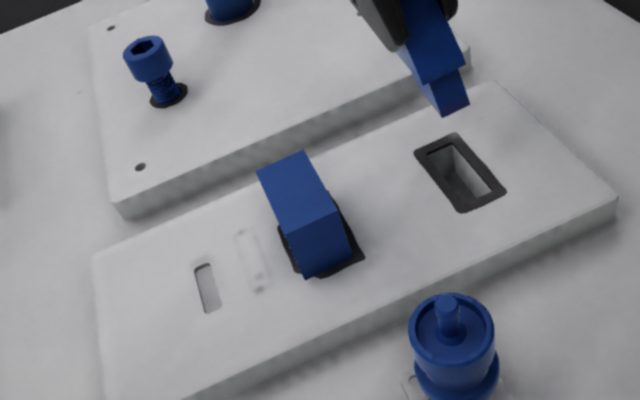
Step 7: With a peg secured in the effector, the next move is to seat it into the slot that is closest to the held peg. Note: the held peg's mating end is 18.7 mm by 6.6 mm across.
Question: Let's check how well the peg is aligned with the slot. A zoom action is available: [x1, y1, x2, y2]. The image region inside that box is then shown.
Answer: [290, 0, 640, 350]
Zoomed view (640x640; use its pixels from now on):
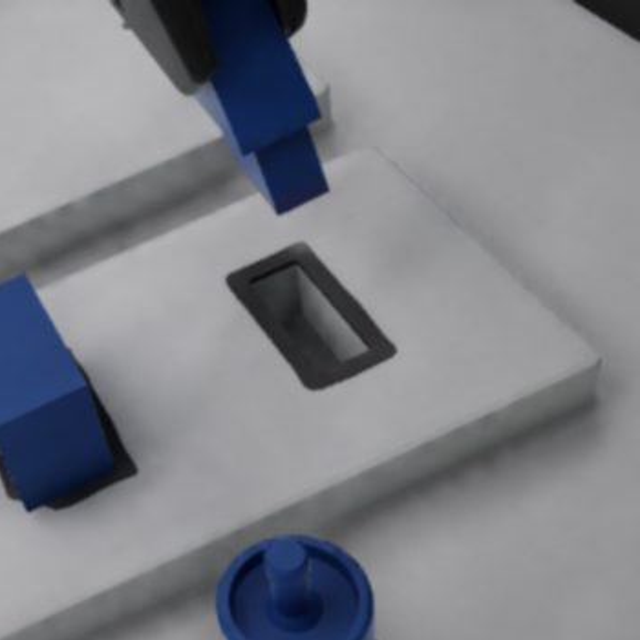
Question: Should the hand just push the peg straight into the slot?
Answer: Not yet. Swing the peg's top 12° right and 10° toward the camera, pivoting on its bottom. Roll it 6° counterclockwise, as seen from its top. Shift the peg 1.7 mm right and 8.4 mm toward the camera. Then push it straight in.
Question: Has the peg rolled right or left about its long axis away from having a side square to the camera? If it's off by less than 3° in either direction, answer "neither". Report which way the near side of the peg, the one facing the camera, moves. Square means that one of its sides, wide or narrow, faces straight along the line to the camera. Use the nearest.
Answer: Right
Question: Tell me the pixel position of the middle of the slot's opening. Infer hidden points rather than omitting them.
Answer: (307, 313)
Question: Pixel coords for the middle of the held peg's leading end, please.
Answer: (278, 173)
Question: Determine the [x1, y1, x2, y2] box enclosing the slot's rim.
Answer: [246, 258, 373, 373]
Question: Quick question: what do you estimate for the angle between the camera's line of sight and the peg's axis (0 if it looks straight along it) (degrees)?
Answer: 61°
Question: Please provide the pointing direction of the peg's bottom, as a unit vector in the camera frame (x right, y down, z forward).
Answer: [0.42, 0.73, 0.54]
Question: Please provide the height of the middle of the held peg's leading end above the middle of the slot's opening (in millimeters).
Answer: 16.6 mm
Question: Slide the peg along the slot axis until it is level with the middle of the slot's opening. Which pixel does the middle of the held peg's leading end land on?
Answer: (289, 269)
